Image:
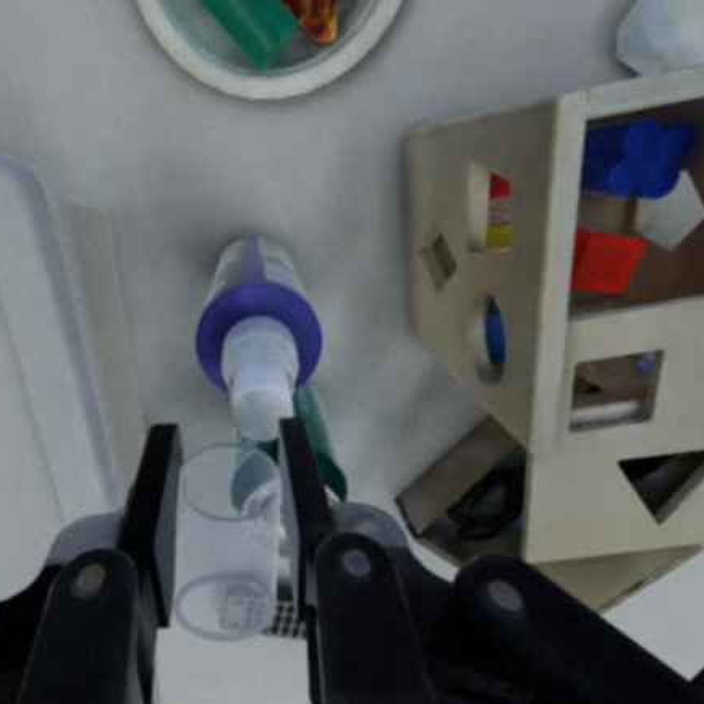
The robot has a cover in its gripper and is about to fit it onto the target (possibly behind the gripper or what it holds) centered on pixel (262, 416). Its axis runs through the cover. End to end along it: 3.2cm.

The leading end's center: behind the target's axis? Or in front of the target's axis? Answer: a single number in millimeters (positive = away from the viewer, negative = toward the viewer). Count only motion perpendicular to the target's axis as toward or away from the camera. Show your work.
Leading end at [229, 482], target at [262, 416]
Gap along the axis ≈ 17.4 mm
Pushed straight on, it lands at [232, 441]
Its miss has a component of 24.9 px away from the viewer
Scale that way ≈ 3.01 px/mm
Offset = 24.9 / 3.01 = 8.3 mm
Answer: 8.3
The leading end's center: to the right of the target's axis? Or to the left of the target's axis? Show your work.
Leading end at [229, 482], target at [262, 416]
Gap along the axis ≈ 17.4 mm
Pushed straight on, it lands at [232, 441]
Its miss has a component of 30.2 px to the left
Scale that way ≈ 3.53 px/mm
Offset = 30.2 / 3.53 = 8.6 mm
Answer: Left
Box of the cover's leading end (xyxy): [177, 441, 281, 519]
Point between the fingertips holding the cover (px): [228, 450]
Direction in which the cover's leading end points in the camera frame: [0.00, -0.43, 0.90]
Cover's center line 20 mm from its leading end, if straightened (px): [225, 549]
